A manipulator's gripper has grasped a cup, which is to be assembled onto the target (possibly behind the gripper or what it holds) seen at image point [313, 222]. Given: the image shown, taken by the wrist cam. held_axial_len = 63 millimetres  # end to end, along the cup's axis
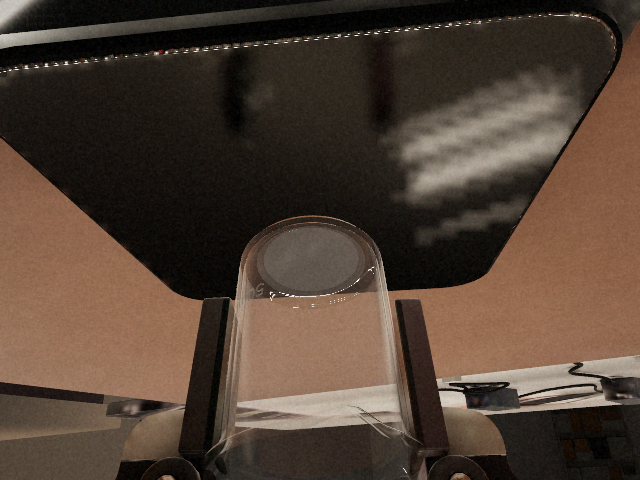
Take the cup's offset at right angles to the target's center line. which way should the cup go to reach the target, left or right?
right
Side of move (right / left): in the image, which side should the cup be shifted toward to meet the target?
Right
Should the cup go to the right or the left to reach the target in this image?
The right
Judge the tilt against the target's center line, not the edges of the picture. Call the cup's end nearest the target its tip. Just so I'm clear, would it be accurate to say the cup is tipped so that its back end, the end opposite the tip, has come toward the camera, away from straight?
Yes
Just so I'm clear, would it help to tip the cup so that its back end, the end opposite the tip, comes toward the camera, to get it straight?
No
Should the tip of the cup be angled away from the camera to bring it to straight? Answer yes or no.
no
